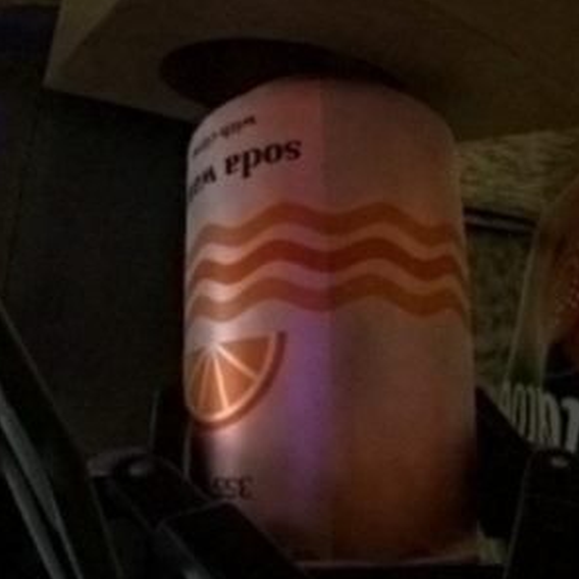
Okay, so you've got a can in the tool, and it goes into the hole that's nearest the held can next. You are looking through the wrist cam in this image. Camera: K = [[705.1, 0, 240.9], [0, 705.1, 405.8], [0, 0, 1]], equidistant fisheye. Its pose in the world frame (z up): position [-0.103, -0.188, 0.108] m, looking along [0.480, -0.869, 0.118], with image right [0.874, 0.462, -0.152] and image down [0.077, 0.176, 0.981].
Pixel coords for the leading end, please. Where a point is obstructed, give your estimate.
(320, 120)

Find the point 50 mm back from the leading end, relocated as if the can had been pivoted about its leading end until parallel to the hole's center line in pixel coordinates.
(291, 312)

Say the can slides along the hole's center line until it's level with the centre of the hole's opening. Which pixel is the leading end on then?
(324, 94)

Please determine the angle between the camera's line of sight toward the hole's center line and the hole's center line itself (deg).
70.9°

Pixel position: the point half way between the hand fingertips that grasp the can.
(320, 413)

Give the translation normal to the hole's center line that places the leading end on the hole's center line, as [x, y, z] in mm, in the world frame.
[-7.6, -5.9, 0.0]

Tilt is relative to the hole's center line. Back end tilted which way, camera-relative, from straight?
Toward the camera.

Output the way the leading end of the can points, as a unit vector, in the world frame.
[-0.03, -0.27, -0.96]

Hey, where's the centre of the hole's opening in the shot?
(287, 90)

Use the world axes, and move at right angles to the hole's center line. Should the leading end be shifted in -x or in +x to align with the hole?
-x

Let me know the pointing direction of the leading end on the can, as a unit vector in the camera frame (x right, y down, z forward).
[0.00, -0.99, 0.11]

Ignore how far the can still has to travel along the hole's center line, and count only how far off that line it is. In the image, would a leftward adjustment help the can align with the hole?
Yes

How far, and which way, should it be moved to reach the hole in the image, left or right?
10 mm left

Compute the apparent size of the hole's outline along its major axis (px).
261 px

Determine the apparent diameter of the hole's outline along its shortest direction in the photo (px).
85 px

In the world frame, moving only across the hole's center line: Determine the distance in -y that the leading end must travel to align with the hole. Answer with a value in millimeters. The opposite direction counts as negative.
6

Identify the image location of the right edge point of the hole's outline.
(414, 113)
